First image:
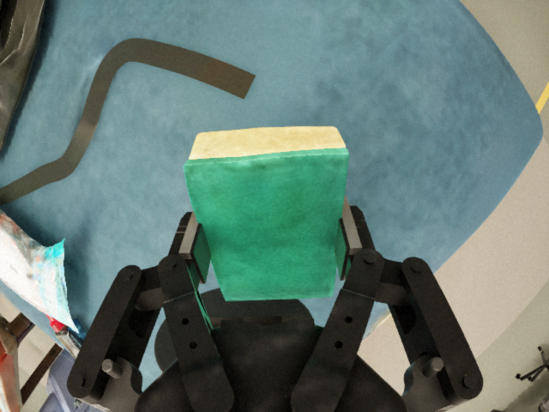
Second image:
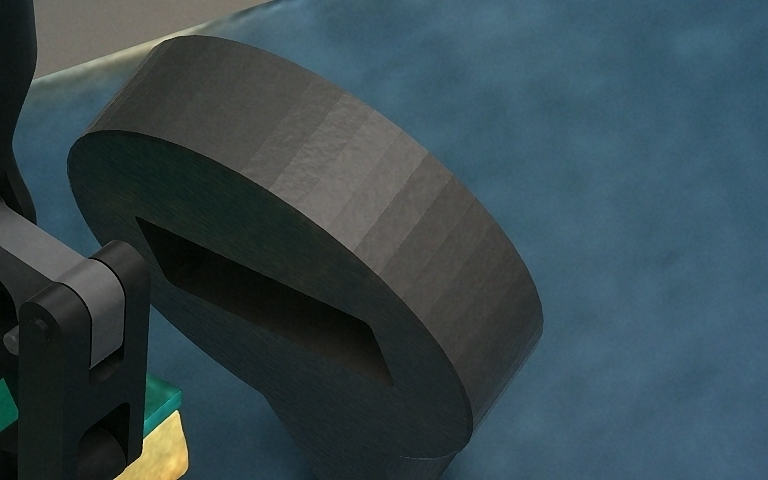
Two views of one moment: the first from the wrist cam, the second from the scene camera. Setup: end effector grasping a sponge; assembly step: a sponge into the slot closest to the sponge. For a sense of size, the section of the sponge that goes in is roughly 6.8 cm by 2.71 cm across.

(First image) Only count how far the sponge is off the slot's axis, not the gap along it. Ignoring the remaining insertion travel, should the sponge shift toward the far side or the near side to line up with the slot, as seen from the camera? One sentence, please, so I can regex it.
It should shift toward the near side.
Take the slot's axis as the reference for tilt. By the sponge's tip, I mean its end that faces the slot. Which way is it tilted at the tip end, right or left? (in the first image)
right
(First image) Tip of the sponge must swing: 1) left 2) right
1
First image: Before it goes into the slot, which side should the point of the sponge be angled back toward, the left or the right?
It should be angled back toward the left.
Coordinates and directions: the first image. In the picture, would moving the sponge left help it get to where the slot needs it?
Yes
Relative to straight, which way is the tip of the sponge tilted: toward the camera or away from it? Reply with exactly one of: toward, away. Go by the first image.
away
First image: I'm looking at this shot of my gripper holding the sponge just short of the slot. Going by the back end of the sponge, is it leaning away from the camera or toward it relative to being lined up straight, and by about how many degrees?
Toward the camera, 20°
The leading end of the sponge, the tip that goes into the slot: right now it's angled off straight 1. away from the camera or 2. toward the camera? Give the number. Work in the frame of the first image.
1
